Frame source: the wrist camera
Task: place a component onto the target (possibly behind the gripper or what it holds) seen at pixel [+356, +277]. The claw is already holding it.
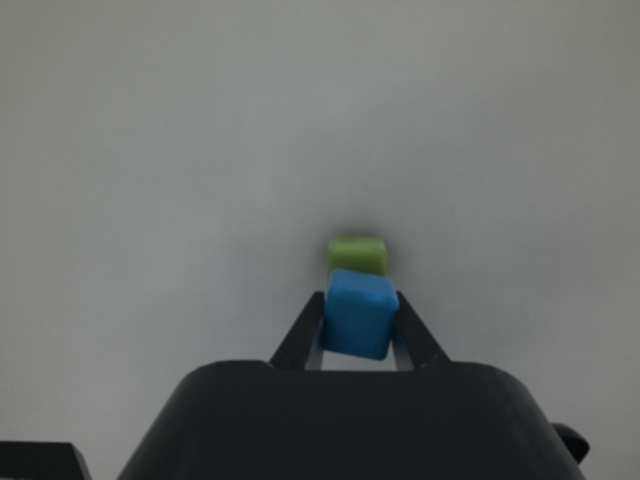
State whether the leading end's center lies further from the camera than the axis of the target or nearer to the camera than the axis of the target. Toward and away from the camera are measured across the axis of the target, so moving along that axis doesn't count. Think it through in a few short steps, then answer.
Leading end at [356, 299], target at [356, 277]
Gap along the axis ≈ 10.6 mm
Pushed straight on, it lands at [356, 290]
Its miss has a component of 13.3 px further from the camera
Scale that way ≈ 2.07 px/mm
Offset = 13.3 / 2.07 = 6.4 mm
Answer: further
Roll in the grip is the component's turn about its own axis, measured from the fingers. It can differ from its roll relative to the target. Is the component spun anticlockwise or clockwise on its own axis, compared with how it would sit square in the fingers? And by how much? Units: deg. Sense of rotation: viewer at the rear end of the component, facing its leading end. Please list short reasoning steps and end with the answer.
Across its leading end, its midline runs from [327, 294] to [386, 304]
Square in the fingers, that would run from [327, 299] to [387, 299]
So it's rolled about 12° clockwise
Answer: 12 degrees clockwise
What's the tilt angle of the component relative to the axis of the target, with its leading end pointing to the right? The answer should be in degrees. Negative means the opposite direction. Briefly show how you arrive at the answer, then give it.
Leading end at [356, 299]
20 mm back along its center line: [357, 319]
If it were straight, that would be at [357, 319]
The difference has a component of 0.4 px to the left
At about 2.63 px/mm, that's 0.4 / 2.63 = 0.2 mm
Its rear end leans asin(0.2 / 20) = 1° that way, so its leading end points to the right
Answer: 1
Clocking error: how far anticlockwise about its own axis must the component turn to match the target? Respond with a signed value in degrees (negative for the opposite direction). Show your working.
Across its leading end, its midline runs from [327, 294] to [386, 304]
Matched to the target, that would run from [327, 298] to [387, 300]
So it's rolled about 9° clockwise
Answer: 9
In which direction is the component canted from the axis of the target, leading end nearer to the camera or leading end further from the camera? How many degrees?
0 degrees
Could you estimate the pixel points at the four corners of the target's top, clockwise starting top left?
[328, 250], [386, 251], [383, 303], [328, 301]
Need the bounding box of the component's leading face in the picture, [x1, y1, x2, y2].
[322, 266, 392, 331]
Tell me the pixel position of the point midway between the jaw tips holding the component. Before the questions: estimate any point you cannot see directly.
[351, 300]
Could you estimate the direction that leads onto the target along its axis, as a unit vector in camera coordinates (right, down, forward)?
[0.07, -0.24, 0.97]
